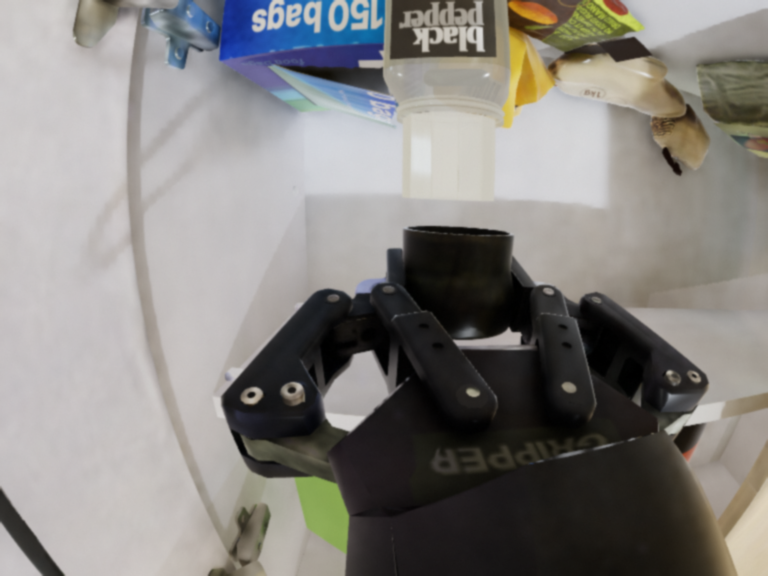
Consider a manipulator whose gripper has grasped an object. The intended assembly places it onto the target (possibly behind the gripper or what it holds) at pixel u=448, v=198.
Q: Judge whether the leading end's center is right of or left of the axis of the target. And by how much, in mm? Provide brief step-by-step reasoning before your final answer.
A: Leading end at (458,229), target at (448,198)
Gap along the axis ≈ 12.4 mm
Pushed straight on, it lands at (459,199)
Its miss has a component of 11.4 px right
Scale that way ≈ 2.32 px/mm
Offset = 11.4 / 2.32 = 4.9 mm
Answer: right, 4.9 mm
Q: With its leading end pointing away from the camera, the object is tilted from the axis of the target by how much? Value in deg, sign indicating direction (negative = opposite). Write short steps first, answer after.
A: Leading end at (458,229)
30 mm back along its center line: (455,299)
If it were straight, that would be at (455,298)
The difference has a component of 0.9 px closer to the camera
At about 0.7 px/mm, that's 0.9 / 0.7 = 1.3 mm
Its back end leans asin(1.3 / 30) = 2° that way, so its leading end points farther from the camera
Answer: 2
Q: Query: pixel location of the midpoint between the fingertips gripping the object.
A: (448,265)
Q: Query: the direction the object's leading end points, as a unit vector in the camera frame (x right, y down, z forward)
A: [0.01, -0.97, -0.24]
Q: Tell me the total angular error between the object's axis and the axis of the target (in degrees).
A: 2°
